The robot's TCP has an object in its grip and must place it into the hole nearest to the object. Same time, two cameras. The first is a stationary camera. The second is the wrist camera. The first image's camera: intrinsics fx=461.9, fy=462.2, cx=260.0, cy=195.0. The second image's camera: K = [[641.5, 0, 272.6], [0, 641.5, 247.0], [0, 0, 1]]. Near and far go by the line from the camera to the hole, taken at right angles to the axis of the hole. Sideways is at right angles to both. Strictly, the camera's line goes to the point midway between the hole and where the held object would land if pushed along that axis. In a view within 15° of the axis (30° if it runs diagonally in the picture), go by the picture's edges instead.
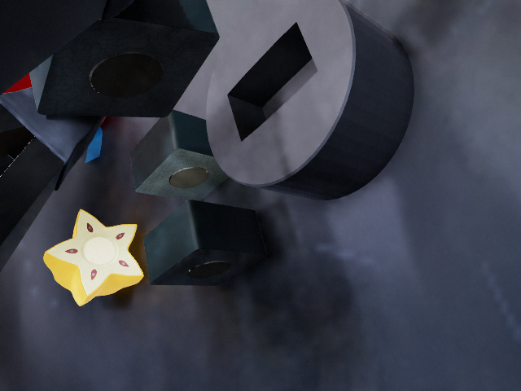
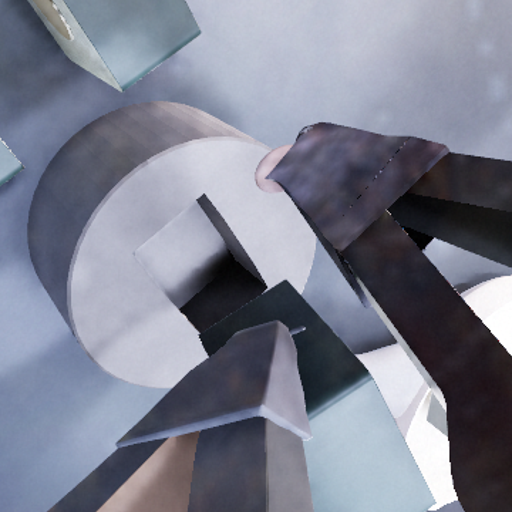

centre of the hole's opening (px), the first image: (267, 84)
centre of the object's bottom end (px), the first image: (181, 50)
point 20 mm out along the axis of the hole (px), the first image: (222, 64)
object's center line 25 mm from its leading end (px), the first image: (91, 38)
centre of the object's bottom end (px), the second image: (277, 365)
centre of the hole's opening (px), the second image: (206, 272)
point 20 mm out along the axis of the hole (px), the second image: (246, 309)
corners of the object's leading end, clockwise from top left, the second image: (195, 332), (283, 275), (348, 393), (272, 445)
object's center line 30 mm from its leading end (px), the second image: (338, 454)
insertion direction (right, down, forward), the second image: [-0.55, -0.41, 0.73]
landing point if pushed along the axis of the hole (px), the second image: (197, 286)
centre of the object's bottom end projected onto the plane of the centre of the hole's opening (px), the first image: (274, 89)
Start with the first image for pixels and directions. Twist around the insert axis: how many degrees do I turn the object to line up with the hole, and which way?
5°, counterclockwise
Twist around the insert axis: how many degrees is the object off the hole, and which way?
5°, clockwise
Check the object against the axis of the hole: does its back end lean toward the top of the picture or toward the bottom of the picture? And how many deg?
down, 14 degrees
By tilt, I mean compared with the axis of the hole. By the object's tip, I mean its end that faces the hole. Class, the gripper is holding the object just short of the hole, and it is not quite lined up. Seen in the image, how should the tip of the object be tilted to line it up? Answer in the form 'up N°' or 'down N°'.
down 14°
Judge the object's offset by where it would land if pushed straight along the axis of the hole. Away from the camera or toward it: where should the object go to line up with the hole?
Away from it
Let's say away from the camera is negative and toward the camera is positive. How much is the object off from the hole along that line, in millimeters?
+4 mm
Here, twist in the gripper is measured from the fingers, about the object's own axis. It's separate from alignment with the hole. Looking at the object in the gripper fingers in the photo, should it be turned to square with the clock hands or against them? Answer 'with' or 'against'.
against
